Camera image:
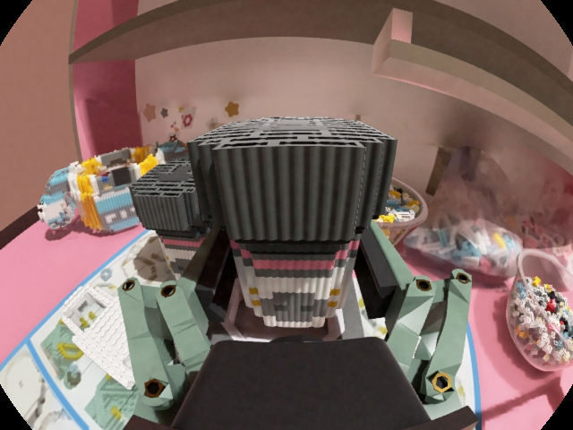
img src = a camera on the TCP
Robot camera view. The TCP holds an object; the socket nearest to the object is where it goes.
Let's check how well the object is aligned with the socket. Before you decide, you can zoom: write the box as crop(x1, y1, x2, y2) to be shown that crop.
crop(150, 40, 500, 390)
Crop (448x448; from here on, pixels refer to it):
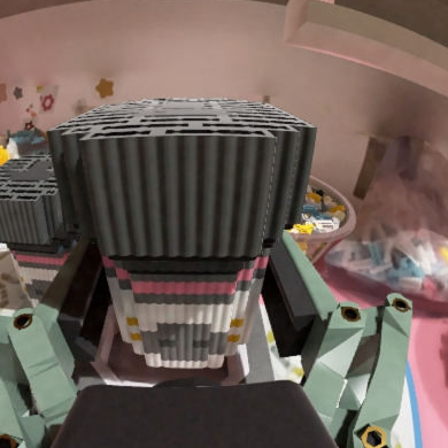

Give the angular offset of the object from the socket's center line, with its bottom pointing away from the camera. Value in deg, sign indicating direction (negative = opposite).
-1

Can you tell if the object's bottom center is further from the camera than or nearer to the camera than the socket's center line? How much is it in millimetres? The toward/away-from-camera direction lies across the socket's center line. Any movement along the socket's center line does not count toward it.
Further, 7 mm

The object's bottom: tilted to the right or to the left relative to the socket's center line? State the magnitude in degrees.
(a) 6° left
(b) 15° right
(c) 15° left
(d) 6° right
d

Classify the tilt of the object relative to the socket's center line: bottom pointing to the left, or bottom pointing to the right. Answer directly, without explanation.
Right

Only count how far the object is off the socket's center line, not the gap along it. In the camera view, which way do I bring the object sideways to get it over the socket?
To the left

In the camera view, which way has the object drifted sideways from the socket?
To the right
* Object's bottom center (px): (185, 326)
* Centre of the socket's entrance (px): (170, 341)
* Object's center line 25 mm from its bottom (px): (185, 289)
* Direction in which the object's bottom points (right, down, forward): [0.03, 0.87, 0.49]
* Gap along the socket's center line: 5 mm
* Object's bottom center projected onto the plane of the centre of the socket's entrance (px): (184, 332)
